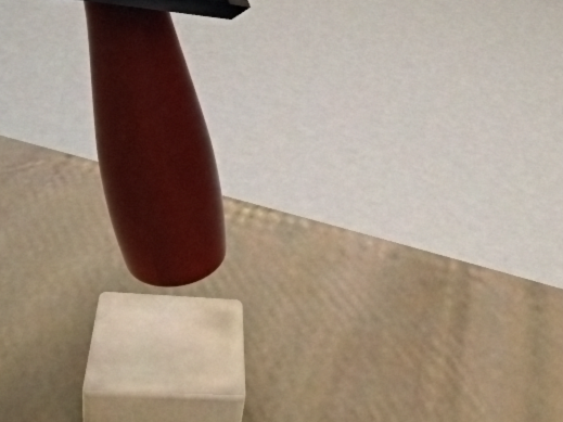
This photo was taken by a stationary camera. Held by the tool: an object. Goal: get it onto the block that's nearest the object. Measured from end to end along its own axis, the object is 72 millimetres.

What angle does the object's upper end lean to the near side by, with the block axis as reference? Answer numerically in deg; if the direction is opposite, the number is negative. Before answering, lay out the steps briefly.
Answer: If it were straight, the object would be seen about 53° from end-on
It's seen about 52° from end-on
Its upper end leans 53 - 52 = 1° to the near side, so its bottom points to the far side
Final answer: 1

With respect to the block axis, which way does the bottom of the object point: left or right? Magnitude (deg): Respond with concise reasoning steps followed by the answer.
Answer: Bottom at (177, 256)
30 mm back along its center line: (146, 107)
If it were straight, that would be at (188, 106)
The difference has a component of 41.0 px left
At about 6.58 px/mm, that's 41.0 / 6.58 = 6.2 mm
Its upper end leans asin(6.2 / 30) = 12° that way, so its bottom points right
Final answer: right, 12°

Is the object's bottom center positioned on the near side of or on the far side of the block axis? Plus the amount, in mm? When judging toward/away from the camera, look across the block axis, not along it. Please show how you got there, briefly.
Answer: Bottom at (177, 256), block at (169, 338)
Gap along the axis ≈ 20.4 mm
Pushed straight on, it lands at (170, 340)
Its miss has a component of 1.2 px to the near side
Scale that way ≈ 3.48 px/mm
Offset = 1.2 / 3.48 = 0.3 mm
Final answer: near side, 0.3 mm
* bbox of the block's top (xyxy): [81, 288, 246, 394]
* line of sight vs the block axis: 47°
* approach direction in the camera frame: [-0.20, 0.78, 0.59]
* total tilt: 12°
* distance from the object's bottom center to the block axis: 0.4 mm
